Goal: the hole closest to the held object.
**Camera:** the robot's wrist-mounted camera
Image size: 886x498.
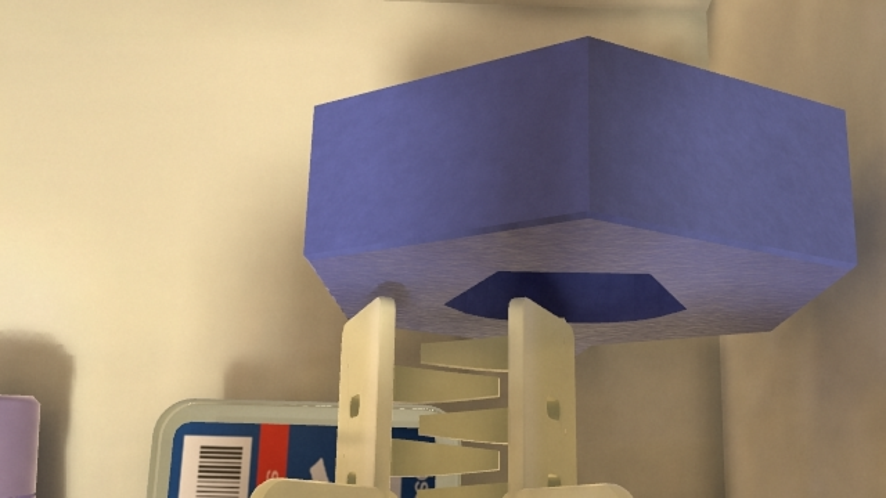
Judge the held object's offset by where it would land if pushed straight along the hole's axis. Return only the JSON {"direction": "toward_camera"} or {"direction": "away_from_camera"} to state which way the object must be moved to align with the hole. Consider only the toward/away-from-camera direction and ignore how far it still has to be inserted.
{"direction": "away_from_camera"}

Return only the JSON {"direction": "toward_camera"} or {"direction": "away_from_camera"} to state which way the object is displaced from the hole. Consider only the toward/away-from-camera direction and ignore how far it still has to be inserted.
{"direction": "toward_camera"}

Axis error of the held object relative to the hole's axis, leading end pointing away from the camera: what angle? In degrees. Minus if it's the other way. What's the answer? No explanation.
1

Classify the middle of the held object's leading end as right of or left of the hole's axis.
Left

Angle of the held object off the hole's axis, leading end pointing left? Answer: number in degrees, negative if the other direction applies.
1
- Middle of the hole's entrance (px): (566, 300)
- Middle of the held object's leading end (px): (456, 316)
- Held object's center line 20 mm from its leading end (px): (454, 461)
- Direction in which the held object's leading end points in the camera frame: [0.02, -0.96, 0.28]
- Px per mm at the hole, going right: 7.1
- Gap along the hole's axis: 3.0 mm
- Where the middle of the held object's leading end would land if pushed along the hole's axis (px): (457, 295)
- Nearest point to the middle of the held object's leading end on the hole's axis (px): (566, 321)
